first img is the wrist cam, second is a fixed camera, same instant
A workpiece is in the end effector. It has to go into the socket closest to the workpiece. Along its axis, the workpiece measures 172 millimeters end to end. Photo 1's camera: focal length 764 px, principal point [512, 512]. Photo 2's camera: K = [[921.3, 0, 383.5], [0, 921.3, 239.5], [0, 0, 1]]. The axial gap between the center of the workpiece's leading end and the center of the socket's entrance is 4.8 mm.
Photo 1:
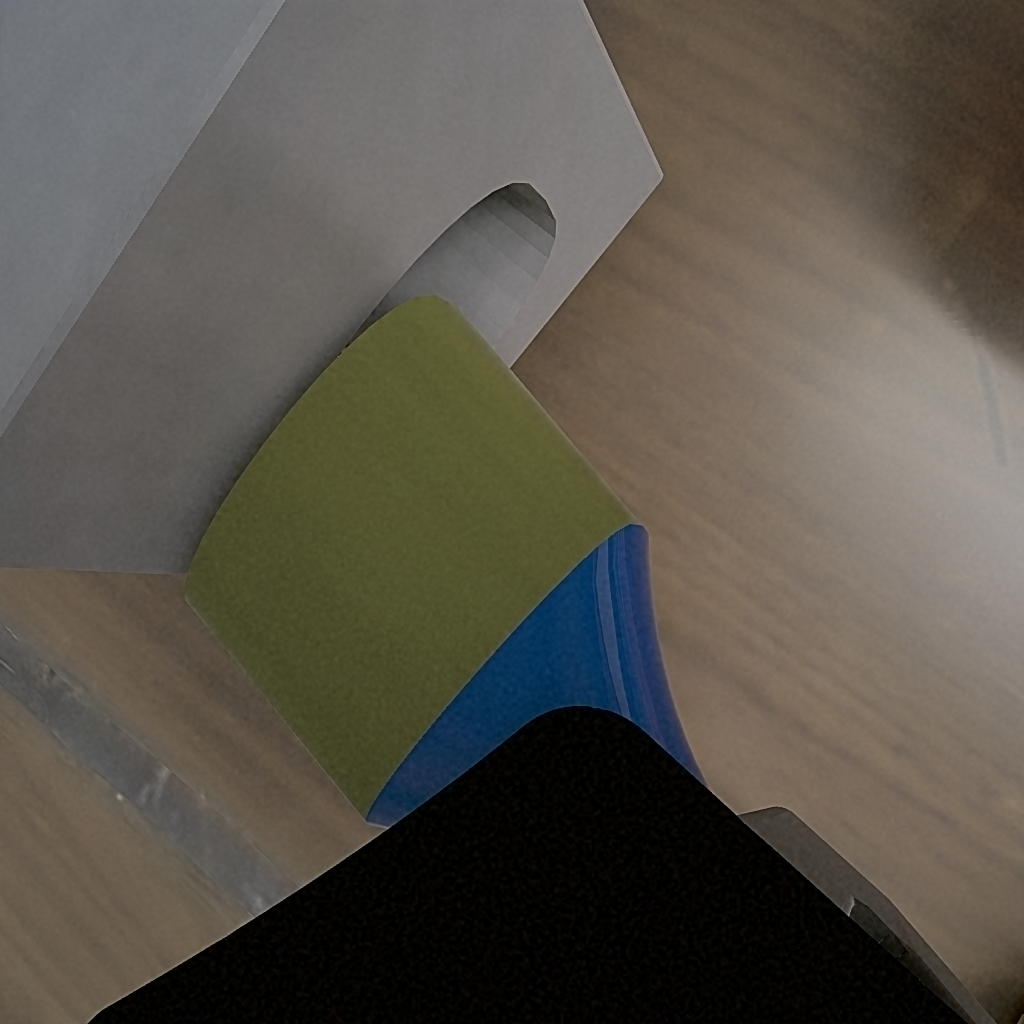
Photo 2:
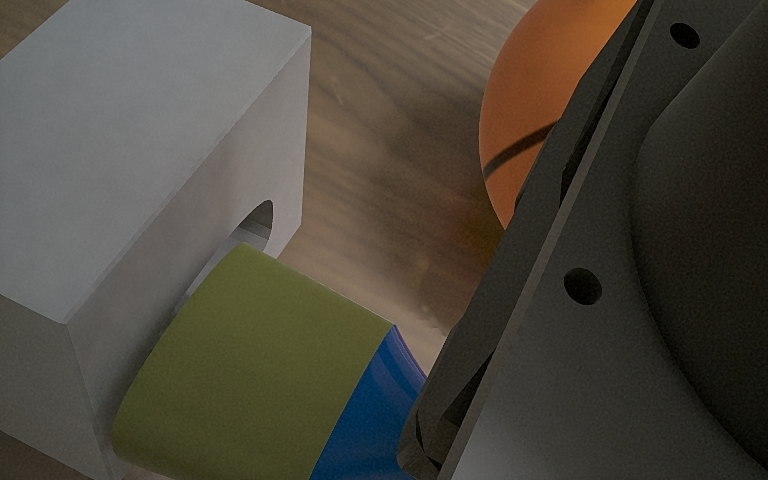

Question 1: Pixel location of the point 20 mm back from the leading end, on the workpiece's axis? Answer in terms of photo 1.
[422, 566]
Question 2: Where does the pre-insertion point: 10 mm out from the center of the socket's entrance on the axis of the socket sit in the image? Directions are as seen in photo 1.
[462, 401]
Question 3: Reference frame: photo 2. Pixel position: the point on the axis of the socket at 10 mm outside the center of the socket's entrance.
[252, 311]
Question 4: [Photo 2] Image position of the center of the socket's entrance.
[213, 293]
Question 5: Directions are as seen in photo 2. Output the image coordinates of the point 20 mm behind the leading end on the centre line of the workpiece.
[272, 381]
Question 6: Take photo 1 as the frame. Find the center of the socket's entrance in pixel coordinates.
[418, 359]
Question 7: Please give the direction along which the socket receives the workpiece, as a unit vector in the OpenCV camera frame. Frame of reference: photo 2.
[-0.90, -0.40, 0.18]
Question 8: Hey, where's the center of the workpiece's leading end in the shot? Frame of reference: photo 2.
[187, 345]
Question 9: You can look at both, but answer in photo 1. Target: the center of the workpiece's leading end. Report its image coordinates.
[333, 467]
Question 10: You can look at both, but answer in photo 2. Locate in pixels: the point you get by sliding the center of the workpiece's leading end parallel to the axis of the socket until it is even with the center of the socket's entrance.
[168, 335]
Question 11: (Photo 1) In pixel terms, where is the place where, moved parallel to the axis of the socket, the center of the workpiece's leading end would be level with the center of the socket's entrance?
[314, 445]
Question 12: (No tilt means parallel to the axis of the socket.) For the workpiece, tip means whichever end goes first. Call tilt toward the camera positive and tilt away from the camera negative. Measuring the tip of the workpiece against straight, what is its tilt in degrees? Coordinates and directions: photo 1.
-3°
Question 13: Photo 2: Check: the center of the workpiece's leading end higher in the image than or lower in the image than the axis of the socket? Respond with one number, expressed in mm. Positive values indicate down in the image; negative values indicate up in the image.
13
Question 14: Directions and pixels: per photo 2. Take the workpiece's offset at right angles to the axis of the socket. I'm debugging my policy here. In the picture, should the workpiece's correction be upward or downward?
Upward
